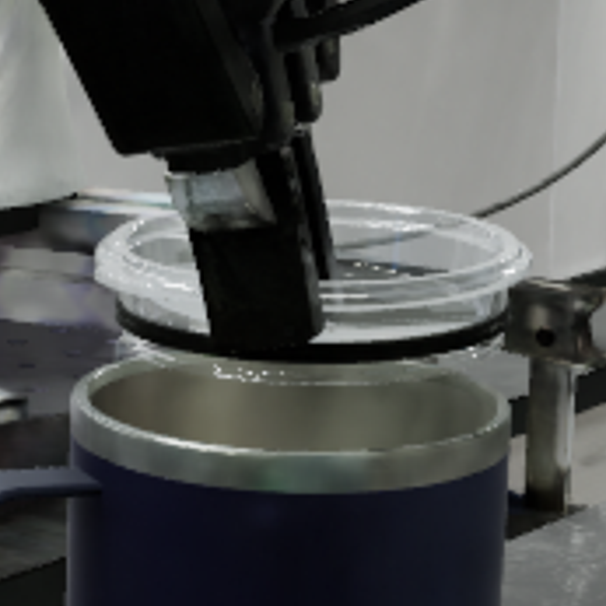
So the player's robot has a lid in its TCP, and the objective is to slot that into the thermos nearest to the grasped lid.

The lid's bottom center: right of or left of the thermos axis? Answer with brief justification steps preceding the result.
Bottom at x=314, y=344, thermos at x=293, y=396
Gap along the axis ≈ 6.7 mm
Pushed straight in, it lands at x=313, y=375
Its miss has a component of 18.7 px right
Scale that way ≈ 4.85 px/mm
Offset = 18.7 / 4.85 = 3.9 mm
So: Right
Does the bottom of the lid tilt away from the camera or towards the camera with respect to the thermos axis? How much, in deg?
0°
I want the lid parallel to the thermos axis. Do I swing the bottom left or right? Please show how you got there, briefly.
Bottom at x=314, y=344
10 mm back along its center line: x=314, y=297
If it were straight, that would be at x=316, y=297
The difference has a component of 1.6 px left
At about 4.81 px/mm, that's 1.6 / 4.81 = 0.3 mm
Its back end leans asin(0.3 / 10) = 2° that way, so its bottom points right
So: Left
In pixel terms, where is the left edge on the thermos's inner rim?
x=85, y=387
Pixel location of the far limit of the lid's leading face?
x=315, y=301
